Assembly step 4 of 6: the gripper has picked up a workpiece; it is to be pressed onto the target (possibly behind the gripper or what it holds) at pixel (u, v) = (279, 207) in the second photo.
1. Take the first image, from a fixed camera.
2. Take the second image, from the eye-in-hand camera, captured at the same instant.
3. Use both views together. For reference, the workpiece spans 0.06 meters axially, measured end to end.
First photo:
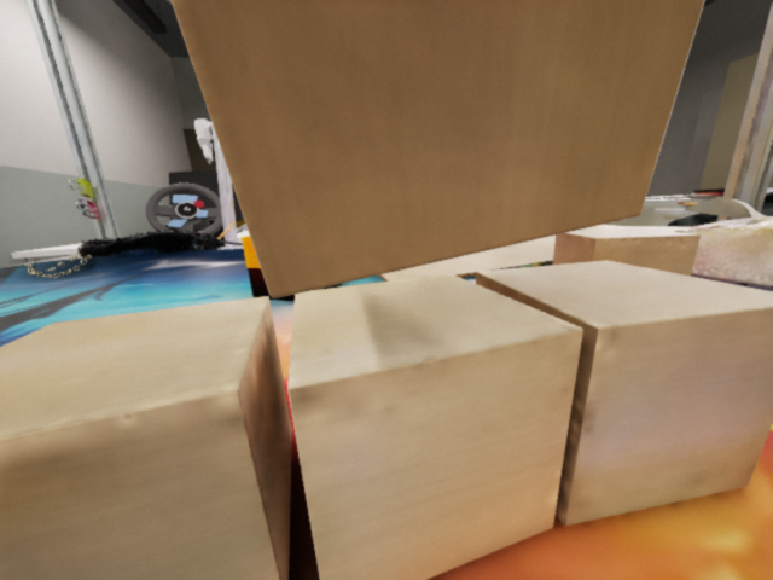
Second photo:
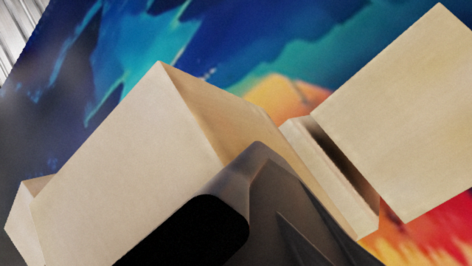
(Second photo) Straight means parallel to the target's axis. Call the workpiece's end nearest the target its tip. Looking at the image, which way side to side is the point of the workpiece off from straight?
Right
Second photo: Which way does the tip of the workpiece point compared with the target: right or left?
Right
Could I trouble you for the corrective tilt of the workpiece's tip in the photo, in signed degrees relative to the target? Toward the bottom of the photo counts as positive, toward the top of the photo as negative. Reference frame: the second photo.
-12°
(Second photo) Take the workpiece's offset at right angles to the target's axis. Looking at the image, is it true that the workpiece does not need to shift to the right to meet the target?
No
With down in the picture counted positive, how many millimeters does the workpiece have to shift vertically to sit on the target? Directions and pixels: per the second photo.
6.4 mm
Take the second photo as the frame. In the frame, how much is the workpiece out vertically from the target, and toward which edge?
6.4 mm, toward the top edge
